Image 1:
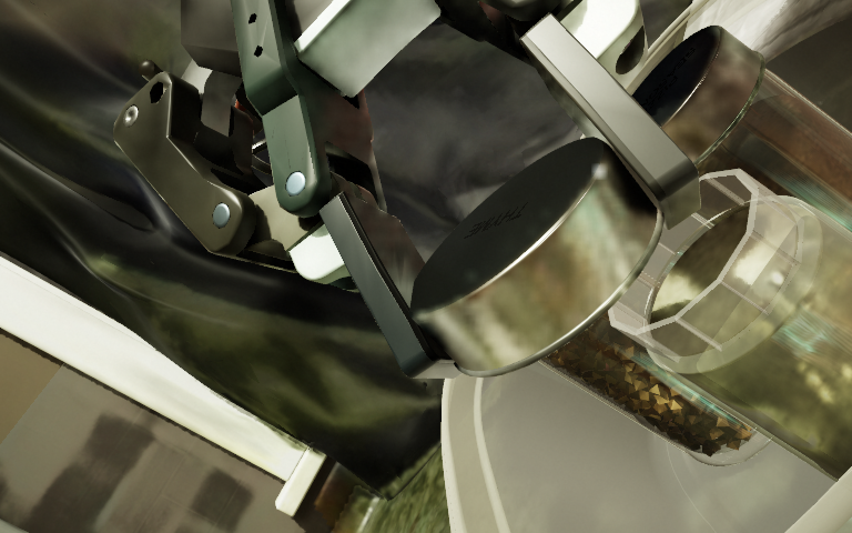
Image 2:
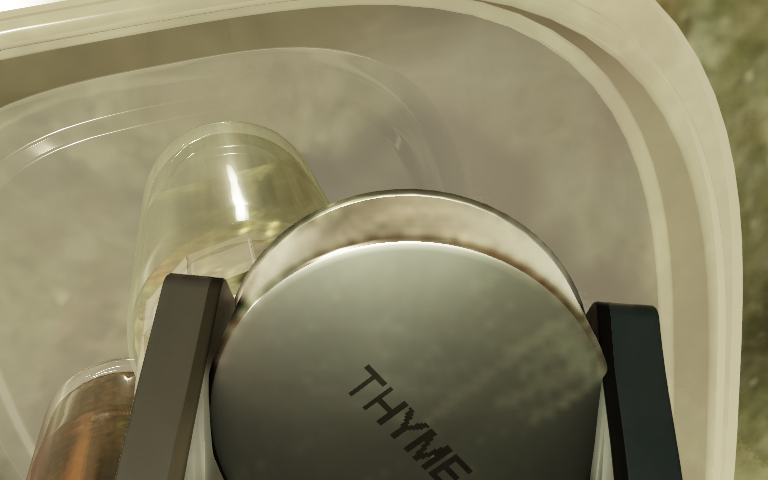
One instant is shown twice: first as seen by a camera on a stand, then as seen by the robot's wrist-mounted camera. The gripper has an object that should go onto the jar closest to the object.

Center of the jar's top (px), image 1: (672, 251)
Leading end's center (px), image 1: (548, 280)
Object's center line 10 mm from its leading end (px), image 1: (512, 240)
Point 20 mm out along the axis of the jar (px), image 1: (590, 195)
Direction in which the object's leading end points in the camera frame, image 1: [0.68, 0.70, 0.22]
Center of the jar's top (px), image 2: (266, 375)
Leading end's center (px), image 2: (406, 360)
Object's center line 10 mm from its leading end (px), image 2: (407, 405)
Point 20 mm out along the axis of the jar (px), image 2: (282, 457)
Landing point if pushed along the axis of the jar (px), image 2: (369, 290)
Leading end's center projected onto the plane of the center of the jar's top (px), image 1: (639, 339)

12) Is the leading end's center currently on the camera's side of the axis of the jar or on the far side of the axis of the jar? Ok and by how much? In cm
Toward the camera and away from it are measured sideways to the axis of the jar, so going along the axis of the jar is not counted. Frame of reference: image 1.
1.05 cm to the camera's side

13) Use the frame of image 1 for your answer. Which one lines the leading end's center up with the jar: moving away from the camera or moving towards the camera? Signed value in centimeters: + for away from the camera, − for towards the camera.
1.05

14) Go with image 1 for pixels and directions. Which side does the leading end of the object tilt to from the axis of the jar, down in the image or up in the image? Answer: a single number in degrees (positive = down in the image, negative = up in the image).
15

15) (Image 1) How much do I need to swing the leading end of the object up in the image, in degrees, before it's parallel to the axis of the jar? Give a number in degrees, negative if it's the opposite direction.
15

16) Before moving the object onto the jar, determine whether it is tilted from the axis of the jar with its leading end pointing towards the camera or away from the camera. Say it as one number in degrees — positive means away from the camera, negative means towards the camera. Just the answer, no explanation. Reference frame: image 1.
3

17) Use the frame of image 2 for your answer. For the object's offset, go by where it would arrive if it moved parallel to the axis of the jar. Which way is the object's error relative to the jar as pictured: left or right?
Right

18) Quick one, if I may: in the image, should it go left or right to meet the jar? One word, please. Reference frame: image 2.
left

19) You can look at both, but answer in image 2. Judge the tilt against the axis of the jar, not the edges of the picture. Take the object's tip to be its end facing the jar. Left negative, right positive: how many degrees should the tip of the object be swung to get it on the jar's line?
-14°

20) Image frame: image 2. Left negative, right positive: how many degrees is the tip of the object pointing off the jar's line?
14°
